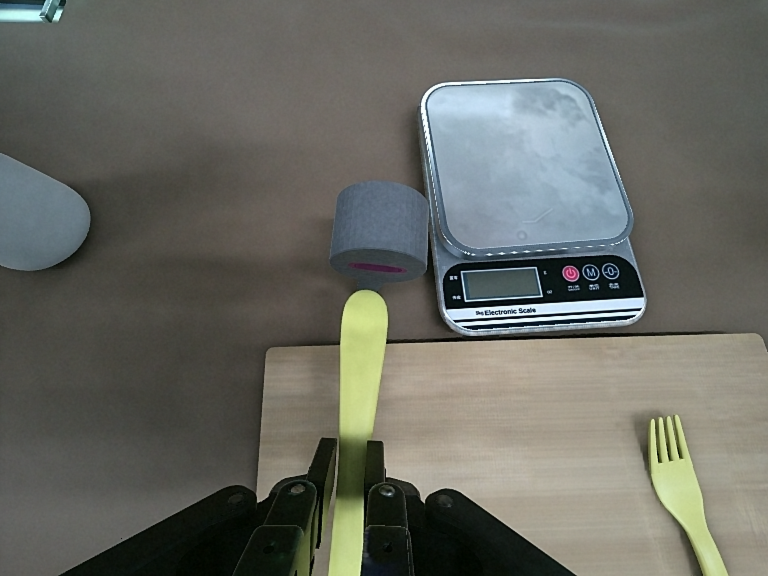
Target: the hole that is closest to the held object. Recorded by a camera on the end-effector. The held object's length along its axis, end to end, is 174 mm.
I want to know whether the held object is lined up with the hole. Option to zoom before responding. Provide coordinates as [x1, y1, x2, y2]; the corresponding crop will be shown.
[270, 220, 510, 460]
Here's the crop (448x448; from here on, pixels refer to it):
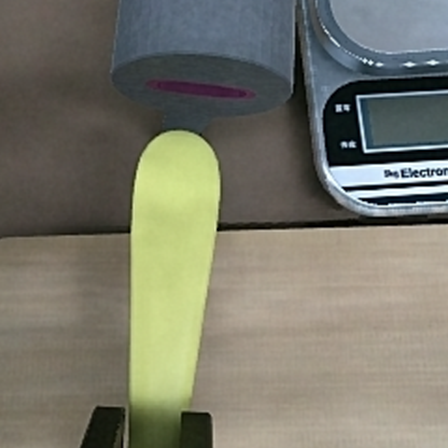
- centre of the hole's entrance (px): (201, 89)
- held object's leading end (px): (182, 131)
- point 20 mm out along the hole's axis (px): (196, 158)
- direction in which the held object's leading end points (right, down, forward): [0.07, -0.95, 0.30]
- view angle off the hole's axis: 70°
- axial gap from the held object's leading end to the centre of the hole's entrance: 12.1 mm
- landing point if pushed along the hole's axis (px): (185, 90)
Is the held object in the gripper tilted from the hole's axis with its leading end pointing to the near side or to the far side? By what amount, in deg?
1° to the far side
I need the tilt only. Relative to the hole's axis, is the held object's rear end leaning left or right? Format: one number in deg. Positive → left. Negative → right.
0
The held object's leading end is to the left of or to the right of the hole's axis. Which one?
left
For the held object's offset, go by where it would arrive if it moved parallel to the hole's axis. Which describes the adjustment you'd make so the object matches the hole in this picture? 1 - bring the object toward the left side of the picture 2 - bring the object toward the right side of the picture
2
